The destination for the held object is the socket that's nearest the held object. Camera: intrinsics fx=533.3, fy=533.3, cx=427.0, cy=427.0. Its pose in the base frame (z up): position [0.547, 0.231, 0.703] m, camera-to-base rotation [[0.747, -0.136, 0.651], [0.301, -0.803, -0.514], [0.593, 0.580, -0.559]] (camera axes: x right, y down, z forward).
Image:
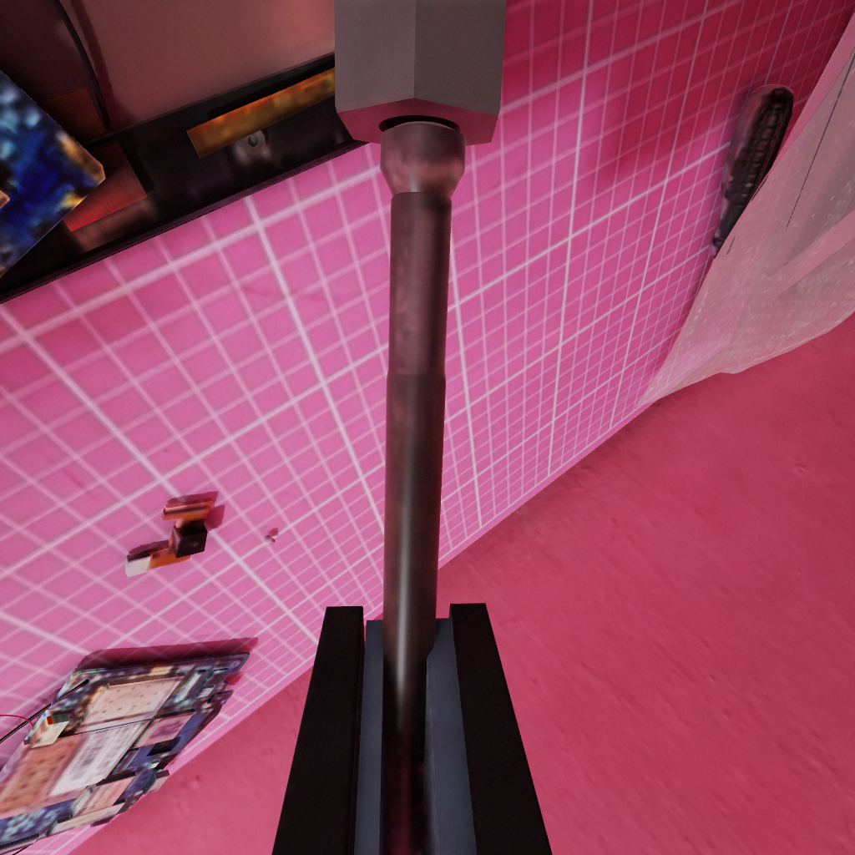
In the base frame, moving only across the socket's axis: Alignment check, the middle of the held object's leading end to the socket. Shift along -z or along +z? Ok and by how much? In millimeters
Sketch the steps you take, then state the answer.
Move right ≈ -0.4 mm, along [0.76, 0.27, 0.59]
Move farther from the camera ≈ 9.2 mm, along [0.65, -0.31, -0.69]
z: -0.4 × 0.59 + 9.2 × -0.69 = -6.6 mm
Answer: -z, 6.6 mm

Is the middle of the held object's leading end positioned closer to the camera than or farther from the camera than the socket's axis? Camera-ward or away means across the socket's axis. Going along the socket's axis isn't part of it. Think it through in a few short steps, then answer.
Leading end at [423, 130], socket at [419, 128]
Gap along the axis ≈ 2.7 mm
Pushed straight in, it lands at [424, 97]
Its miss has a component of 31.6 px closer to the camera
Scale that way ≈ 3.43 px/mm
Offset = 31.6 / 3.43 = 9.2 mm
Answer: closer

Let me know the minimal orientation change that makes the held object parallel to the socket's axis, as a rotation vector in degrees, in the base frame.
[1, 0, 1]

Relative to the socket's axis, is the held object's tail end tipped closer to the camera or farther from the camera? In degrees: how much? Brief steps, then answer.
If it were straight, the held object would be seen about 75° from end-on
It's seen about 74° from end-on
Its tail end leans 75 - 74 = 1° closer to the camera, so its leading end points farther from the camera
Answer: closer, 1 deg

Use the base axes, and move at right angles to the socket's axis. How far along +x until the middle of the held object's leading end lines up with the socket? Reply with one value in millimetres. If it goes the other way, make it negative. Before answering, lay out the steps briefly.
Move right ≈ -0.4 mm, along [0.76, 0.27, 0.59]
Move farther from the camera ≈ 9.2 mm, along [0.65, -0.31, -0.69]
x: -0.4 × 0.76 + 9.2 × 0.65 = 5.7 mm
Answer: +5.7

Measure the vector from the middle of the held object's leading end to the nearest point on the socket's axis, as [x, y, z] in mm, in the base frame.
[5.7, -3.0, -6.6]

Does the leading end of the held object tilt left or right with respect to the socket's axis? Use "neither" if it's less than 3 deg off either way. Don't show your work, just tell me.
neither
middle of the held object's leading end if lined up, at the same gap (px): [419, 156]
